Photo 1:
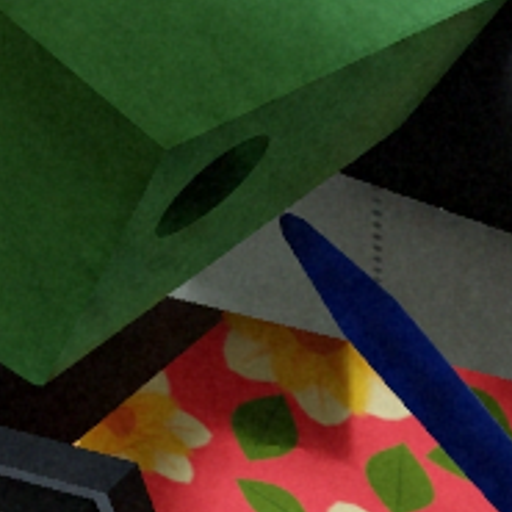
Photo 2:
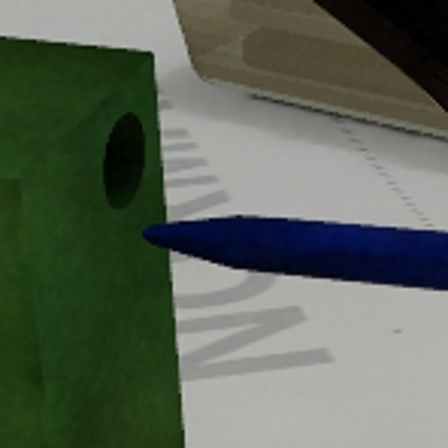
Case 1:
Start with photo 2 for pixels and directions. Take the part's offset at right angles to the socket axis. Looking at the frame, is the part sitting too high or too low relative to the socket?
Too low
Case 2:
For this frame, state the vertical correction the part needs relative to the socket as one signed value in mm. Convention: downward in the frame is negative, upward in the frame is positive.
+8.0 mm
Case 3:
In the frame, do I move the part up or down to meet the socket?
up
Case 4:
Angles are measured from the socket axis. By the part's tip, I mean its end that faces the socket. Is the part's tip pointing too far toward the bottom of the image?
Yes
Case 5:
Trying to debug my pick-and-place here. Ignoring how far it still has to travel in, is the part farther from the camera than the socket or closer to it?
Closer
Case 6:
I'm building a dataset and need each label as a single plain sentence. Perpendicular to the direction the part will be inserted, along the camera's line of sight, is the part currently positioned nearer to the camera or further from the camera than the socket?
It is positioned nearer to the camera.
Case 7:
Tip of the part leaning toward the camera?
No
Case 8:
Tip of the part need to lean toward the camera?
Yes
